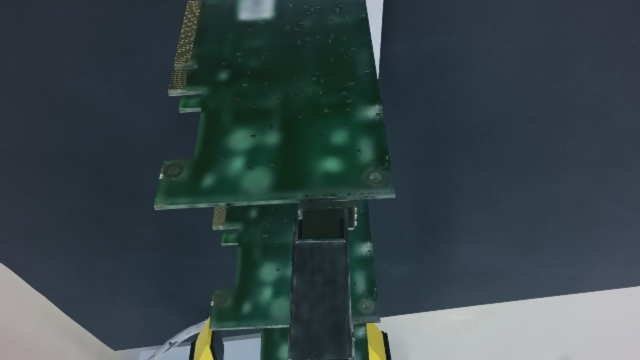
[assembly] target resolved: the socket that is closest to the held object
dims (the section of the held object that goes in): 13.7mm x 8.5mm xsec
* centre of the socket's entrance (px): (328, 218)
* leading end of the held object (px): (321, 216)
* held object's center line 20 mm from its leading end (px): (321, 285)
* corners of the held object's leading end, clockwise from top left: (293, 207), (347, 205), (348, 225), (296, 226)
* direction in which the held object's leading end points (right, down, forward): [0.00, -0.76, 0.65]
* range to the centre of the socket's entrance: 14.6 cm
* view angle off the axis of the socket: 54°
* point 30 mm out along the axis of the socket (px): (333, 324)
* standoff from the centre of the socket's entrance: 2.4 mm
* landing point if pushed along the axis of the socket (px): (321, 208)
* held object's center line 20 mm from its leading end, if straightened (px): (324, 285)
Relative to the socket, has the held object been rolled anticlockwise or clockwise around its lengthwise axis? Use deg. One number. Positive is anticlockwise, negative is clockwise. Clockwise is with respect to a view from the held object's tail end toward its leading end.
0
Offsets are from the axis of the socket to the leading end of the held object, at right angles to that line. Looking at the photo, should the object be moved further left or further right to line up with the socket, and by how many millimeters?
Further right, 1.7 mm
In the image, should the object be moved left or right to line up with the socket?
Right
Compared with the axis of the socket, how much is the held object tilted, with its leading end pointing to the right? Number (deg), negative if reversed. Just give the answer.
2
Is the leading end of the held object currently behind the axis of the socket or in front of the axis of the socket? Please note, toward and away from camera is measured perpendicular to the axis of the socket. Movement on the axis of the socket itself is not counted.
in front
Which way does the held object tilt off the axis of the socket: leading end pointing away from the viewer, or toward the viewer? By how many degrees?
away, 1°
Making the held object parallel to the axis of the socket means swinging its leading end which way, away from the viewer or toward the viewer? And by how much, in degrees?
toward, 1°
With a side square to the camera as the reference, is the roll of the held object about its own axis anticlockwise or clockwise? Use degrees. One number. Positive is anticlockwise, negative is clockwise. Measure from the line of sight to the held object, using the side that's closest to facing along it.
3
